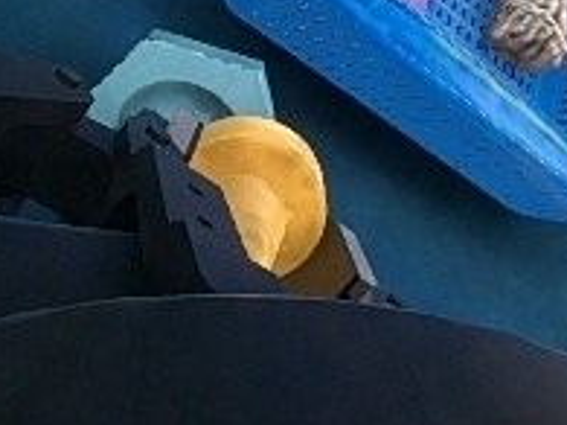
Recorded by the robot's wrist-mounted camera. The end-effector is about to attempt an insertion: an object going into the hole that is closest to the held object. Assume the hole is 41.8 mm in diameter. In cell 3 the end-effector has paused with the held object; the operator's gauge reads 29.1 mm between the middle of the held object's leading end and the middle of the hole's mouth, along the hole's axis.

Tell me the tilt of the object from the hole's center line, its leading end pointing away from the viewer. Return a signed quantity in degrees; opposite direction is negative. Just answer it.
+1

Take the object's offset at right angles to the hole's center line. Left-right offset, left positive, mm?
-22 mm

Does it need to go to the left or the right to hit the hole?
left

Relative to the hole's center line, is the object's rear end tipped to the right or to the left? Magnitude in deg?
0°
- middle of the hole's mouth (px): (175, 148)
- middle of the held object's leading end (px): (246, 187)
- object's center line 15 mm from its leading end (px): (243, 210)
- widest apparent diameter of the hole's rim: 139 px
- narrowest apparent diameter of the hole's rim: 129 px
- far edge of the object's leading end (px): (224, 250)
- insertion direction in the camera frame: [-0.02, -0.23, 0.97]
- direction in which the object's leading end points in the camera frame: [-0.03, -0.21, 0.98]
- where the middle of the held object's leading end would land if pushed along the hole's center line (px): (252, 150)
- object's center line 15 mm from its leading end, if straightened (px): (242, 211)
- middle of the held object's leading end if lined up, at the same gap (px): (157, 184)
